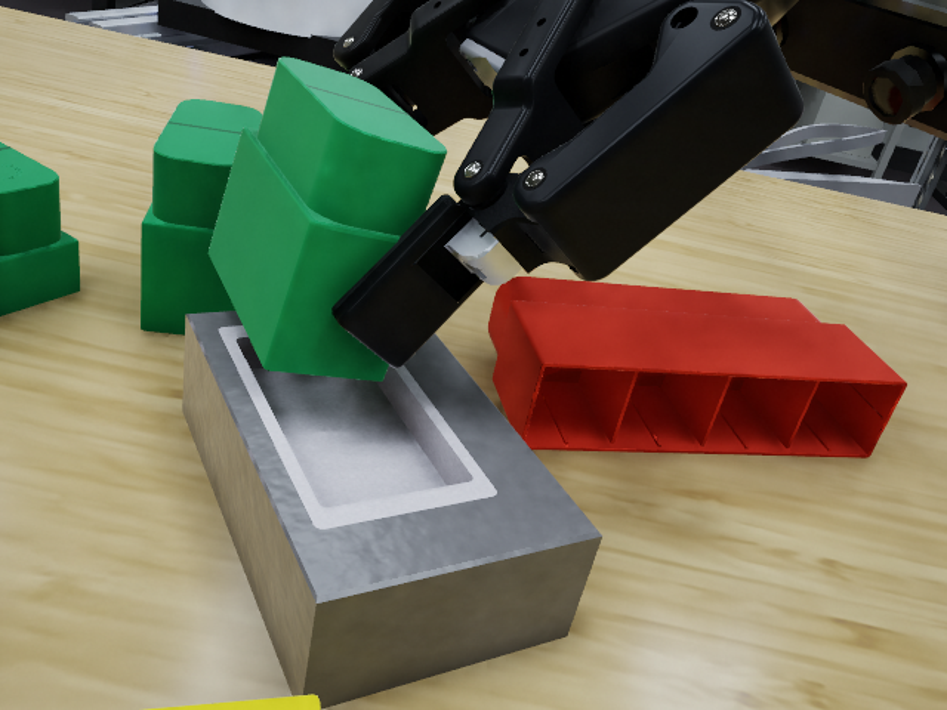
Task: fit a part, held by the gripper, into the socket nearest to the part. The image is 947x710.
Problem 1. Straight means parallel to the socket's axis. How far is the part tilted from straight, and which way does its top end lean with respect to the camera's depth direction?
5 degrees, top end away from the camera
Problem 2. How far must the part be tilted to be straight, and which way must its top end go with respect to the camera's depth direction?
5 degrees, top end toward the camera
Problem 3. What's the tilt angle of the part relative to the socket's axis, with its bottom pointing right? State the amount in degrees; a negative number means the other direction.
-11
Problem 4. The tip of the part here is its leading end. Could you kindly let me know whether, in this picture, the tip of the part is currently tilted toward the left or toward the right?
The tip is tilted toward the left.
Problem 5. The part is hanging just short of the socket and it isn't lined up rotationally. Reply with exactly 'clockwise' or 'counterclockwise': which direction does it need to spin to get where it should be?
counterclockwise
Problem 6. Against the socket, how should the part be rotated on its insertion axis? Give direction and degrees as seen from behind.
Anticlockwise 2°
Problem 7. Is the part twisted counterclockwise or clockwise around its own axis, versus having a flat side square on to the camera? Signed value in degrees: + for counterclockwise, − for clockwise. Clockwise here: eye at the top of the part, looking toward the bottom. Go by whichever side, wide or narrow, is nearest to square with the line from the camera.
24
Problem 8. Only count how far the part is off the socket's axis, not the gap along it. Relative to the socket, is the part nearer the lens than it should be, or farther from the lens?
Farther
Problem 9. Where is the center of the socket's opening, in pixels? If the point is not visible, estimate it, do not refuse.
x=346, y=404
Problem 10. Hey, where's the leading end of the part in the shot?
x=290, y=313
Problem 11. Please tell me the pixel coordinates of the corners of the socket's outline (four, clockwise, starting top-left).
x=234, y=338, x=364, y=327, x=475, y=480, x=321, y=508
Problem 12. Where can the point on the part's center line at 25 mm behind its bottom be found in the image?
x=318, y=227
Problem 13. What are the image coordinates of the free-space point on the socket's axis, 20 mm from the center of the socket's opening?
x=356, y=333
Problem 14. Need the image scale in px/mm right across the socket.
4.1
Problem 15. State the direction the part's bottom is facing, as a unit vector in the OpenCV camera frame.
[-0.36, 0.85, 0.39]
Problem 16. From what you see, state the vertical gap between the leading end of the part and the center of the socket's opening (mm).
6.4
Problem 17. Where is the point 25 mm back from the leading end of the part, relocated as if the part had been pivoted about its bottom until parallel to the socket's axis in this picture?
x=299, y=226
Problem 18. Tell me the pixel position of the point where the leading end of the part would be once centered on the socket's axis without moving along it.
x=349, y=382
